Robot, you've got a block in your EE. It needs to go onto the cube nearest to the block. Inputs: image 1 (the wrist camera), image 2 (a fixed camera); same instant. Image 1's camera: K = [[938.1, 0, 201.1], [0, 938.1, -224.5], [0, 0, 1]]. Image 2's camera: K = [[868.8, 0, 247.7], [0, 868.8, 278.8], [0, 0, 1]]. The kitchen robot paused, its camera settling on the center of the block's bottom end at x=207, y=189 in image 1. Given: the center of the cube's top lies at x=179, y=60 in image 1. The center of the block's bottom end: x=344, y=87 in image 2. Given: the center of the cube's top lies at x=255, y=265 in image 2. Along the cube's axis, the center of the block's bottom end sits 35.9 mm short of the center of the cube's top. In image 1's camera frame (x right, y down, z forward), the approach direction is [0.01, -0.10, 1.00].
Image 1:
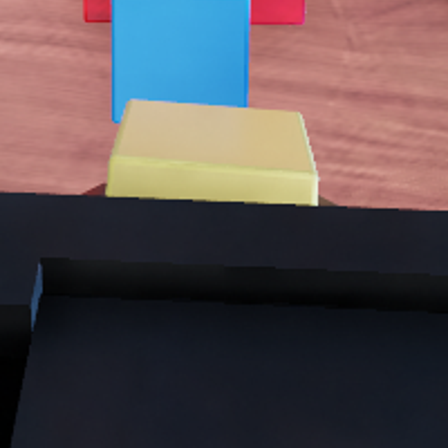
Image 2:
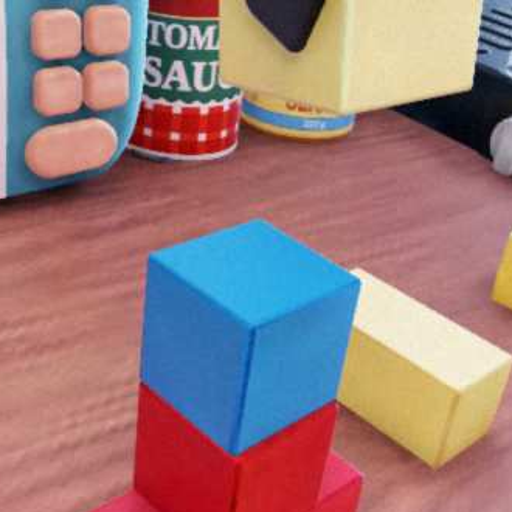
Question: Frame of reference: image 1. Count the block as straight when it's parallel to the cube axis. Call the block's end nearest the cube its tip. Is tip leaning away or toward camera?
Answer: away
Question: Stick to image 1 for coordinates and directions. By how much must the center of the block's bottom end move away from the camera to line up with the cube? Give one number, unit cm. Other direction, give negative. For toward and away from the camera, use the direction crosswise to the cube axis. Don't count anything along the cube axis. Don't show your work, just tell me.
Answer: -0.8
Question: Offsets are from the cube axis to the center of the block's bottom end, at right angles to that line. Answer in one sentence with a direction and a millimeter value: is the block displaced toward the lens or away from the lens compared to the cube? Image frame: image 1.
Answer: It is displaced 8 mm away from the lens.
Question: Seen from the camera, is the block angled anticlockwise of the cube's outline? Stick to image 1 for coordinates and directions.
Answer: No
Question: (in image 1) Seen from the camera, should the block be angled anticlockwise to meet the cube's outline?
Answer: Yes
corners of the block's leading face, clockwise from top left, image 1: x=124, y=97, x=302, y=110, x=291, y=281, x=112, y=267
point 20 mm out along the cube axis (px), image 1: x=176, y=102
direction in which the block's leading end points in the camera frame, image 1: [0.01, 0.06, 1.00]
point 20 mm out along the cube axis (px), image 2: x=270, y=166
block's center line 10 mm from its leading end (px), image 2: x=347, y=23
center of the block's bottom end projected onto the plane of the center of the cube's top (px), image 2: x=309, y=276
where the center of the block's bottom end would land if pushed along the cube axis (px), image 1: x=208, y=97
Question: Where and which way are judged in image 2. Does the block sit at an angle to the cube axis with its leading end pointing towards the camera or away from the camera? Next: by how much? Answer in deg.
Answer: towards, 6 degrees
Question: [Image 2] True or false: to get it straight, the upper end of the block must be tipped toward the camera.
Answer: True
